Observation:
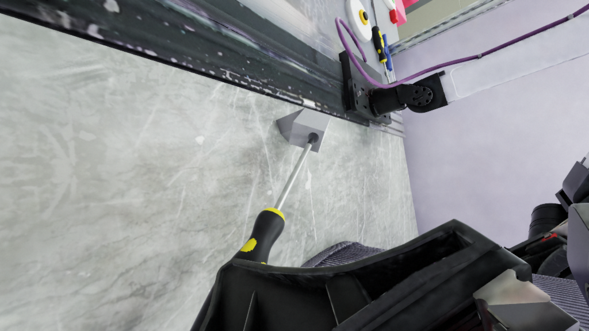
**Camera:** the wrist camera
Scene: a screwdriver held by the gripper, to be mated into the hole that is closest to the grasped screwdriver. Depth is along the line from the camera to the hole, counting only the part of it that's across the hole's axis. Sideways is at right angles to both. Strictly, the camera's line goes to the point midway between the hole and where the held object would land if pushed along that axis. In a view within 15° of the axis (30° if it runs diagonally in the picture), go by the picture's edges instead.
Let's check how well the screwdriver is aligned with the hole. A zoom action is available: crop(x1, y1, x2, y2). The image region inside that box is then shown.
crop(250, 80, 350, 180)
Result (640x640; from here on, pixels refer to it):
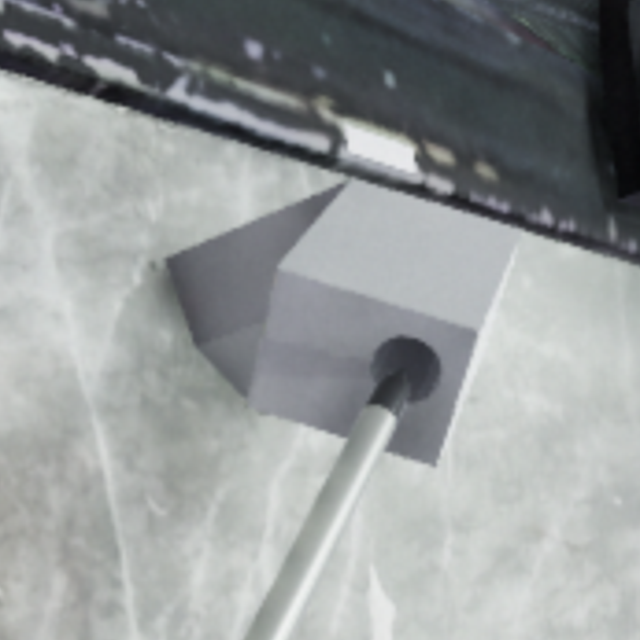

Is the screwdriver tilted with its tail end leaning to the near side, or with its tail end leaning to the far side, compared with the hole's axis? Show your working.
If it were straight, the screwdriver would be seen about 24° from end-on
It's seen about 39° from end-on
Its tail end leans 39 - 24 = 15° to the far side, so its leading end points to the near side
=> Far side

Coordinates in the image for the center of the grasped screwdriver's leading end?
[402, 370]

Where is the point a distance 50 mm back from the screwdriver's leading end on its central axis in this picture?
[303, 570]

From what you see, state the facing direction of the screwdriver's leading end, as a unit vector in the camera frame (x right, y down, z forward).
[0.33, -0.65, 0.68]

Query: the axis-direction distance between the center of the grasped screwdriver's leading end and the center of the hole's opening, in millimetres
0.8 mm

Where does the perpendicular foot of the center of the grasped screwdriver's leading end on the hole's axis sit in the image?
[405, 371]

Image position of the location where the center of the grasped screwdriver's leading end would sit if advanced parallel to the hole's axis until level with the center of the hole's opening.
[403, 368]

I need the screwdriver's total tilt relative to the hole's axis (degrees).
15 degrees
